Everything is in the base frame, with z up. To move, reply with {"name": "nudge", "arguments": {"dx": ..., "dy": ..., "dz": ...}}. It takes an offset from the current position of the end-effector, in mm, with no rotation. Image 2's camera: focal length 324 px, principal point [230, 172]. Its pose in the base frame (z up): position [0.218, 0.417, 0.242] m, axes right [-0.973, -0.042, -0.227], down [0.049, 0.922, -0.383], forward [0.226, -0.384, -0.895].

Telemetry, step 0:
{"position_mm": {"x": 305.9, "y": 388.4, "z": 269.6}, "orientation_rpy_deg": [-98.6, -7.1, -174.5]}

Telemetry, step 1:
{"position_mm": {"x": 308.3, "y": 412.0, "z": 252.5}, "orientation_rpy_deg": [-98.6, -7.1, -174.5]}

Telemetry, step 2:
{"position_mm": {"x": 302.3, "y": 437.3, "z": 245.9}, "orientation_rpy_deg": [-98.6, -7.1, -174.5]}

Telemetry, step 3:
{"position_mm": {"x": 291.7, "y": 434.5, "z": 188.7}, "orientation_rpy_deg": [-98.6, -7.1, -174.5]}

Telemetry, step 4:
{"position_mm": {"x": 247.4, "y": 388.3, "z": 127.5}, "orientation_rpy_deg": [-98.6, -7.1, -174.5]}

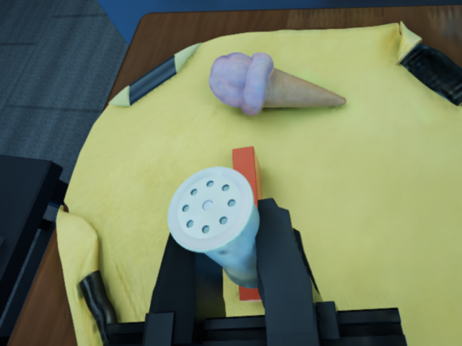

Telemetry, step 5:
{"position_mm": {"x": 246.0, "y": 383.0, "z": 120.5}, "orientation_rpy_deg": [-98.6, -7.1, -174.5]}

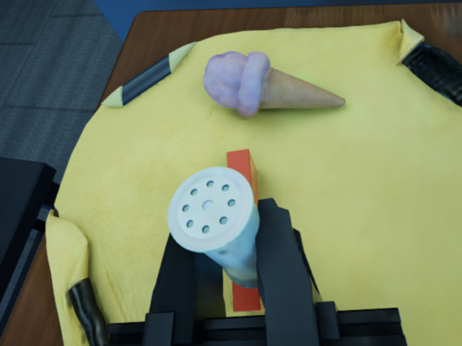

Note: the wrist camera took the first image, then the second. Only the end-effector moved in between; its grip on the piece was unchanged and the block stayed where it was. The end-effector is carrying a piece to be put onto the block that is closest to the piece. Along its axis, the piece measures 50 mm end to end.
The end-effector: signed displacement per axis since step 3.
{"x": -45.7, "y": -51.5, "z": -68.2}

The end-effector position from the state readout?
{"x": 246.0, "y": 383.0, "z": 120.5}

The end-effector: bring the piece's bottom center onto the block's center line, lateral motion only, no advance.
{"name": "nudge", "arguments": {"dx": 10.9, "dy": -19.8, "dz": 0.0}}

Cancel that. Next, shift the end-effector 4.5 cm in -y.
{"name": "nudge", "arguments": {"dx": 0.0, "dy": -45.0, "dz": 0.0}}
